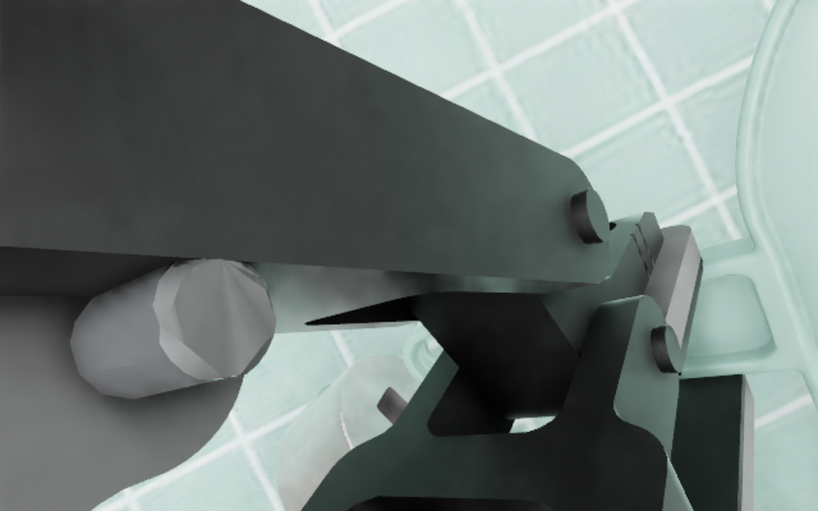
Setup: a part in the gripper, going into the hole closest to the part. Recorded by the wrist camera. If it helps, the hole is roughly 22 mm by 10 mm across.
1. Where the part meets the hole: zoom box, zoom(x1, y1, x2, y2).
zoom(220, 231, 500, 511)
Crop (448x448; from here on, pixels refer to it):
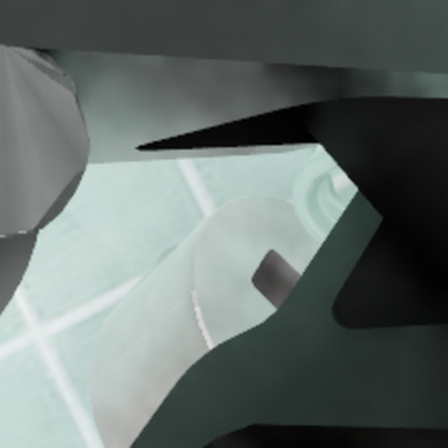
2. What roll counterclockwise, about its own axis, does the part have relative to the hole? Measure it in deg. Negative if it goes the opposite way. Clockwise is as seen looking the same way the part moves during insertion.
0
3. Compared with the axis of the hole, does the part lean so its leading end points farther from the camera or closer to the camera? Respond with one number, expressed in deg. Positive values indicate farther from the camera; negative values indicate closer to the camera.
8
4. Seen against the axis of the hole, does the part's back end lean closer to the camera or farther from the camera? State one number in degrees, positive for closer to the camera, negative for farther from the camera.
8
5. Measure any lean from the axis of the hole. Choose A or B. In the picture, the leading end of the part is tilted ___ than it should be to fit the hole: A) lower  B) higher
B
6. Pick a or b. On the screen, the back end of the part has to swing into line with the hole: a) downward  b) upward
b
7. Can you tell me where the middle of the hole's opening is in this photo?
(308, 310)
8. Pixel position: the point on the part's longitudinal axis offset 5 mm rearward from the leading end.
(331, 201)
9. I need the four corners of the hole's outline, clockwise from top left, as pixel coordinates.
(271, 246), (366, 340), (347, 379), (247, 279)
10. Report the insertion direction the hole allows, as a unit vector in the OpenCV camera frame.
[-0.60, 0.64, 0.47]
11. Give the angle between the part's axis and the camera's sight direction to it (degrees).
50°
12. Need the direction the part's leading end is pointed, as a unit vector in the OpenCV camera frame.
[-0.75, 0.24, 0.61]
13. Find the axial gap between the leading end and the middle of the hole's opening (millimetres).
12.1 mm
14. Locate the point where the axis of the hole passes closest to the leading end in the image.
(356, 271)
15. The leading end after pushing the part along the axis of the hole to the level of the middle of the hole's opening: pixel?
(262, 246)
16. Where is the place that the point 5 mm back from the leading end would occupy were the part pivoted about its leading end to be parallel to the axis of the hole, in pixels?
(327, 187)
